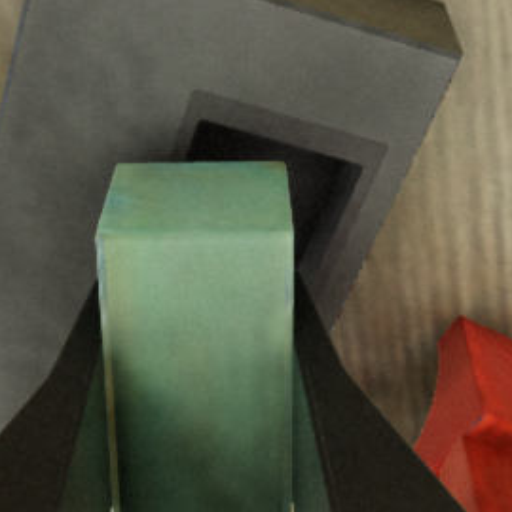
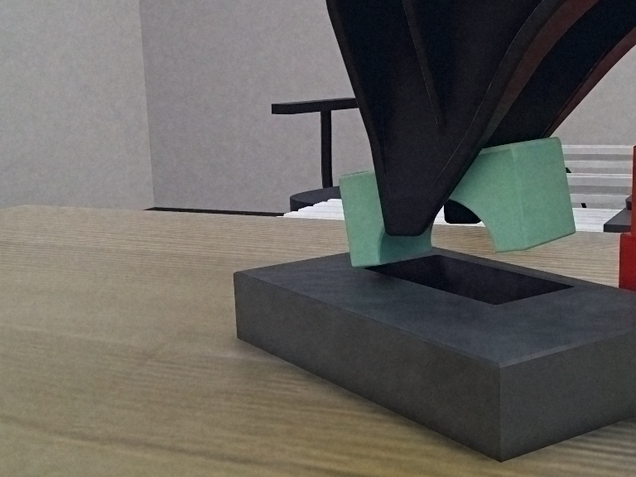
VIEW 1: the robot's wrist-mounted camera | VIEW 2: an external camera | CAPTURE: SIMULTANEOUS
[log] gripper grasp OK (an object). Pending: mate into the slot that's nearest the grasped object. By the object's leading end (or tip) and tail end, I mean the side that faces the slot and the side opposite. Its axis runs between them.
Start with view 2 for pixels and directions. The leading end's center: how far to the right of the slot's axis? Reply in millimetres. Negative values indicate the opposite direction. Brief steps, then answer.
Leading end at [461, 251], slot at [462, 276]
Gap along the axis ≈ 9.0 mm
Pushed straight in, it lands at [461, 280]
Its miss has a component of 1.5 px left
Scale that way ≈ 3.37 px/mm
Offset = 1.5 / 3.37 = 0.4 mm
Answer: -0.4
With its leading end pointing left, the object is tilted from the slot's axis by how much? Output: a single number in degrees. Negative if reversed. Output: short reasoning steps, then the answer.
Leading end at [461, 251]
10 mm back along its center line: [455, 218]
If it were straight, that would be at [460, 218]
The difference has a component of 5.1 px left
At about 3.43 px/mm, that's 5.1 / 3.43 = 1.5 mm
Its tail end leans asin(1.5 / 10) = 9° that way, so its leading end points right
Answer: -9
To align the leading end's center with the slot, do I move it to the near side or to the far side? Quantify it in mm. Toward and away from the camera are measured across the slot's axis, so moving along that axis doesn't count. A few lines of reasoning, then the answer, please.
View 2: leading end at [461, 251], slot at [462, 276]
View 1: leading end at [204, 314], slot at [230, 274]
Let g be the gap along the axis, d the offset away from view 2's camera, and s the offset to the right in view 2
s ≈ -0.4 mm
In view 2 it looks 7.6 mm out along the axis: 0.97 g + 0.23 d = 7.6
In view 1 it looks -4.4 mm across the axis (right is positive): 0.83 d + 0.56 s = -4.4
Solving: g = 9.0 mm, d = -5.0 mm
Answer: 5.0 mm to the far side
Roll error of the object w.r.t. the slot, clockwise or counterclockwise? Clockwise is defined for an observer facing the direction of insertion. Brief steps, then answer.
Across its leading end, its midline runs from [379, 260] to [554, 241]
Matched to the slot, that would run from [400, 254] to [533, 247]
So it's rolled about 18° counterclockwise
Answer: Counterclockwise
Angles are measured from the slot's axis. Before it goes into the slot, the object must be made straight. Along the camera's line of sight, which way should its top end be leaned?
Toward the camera
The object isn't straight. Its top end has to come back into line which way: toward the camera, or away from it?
toward
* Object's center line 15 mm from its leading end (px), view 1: [201, 358]
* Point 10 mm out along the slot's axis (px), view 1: [229, 308]
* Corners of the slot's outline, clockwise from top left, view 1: [199, 118], [364, 165], [257, 405], [112, 370]
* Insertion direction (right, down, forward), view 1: [0.01, -0.50, 0.86]
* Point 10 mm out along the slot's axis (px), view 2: [462, 244]
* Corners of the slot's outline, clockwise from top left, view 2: [362, 268], [437, 254], [576, 286], [495, 305]
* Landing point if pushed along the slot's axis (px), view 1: [207, 283]
